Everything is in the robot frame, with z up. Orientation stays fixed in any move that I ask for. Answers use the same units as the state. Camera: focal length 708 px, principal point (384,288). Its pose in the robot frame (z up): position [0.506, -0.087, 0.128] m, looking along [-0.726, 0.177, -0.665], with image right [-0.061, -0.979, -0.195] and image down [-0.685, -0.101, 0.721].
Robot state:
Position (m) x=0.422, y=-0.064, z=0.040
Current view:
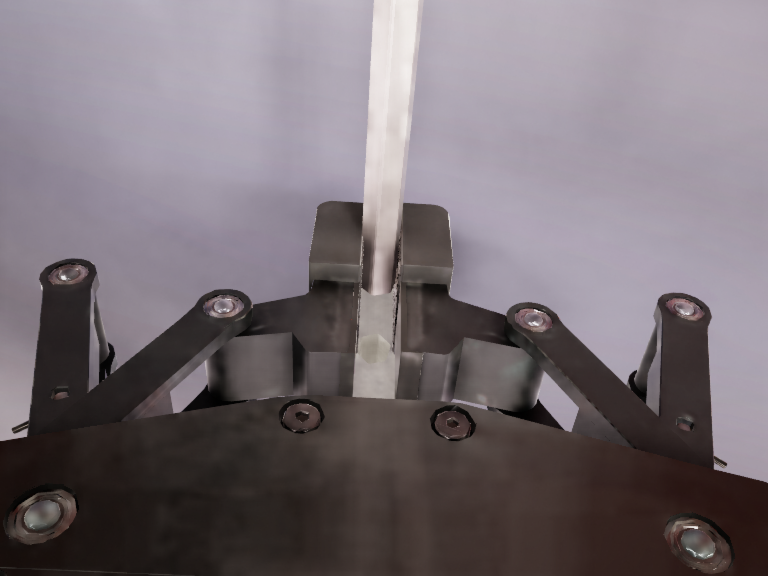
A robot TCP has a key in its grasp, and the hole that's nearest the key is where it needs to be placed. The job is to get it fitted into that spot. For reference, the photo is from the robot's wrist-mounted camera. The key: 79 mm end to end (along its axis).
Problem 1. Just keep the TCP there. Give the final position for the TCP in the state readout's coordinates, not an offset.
x=0.422, y=-0.064, z=0.040
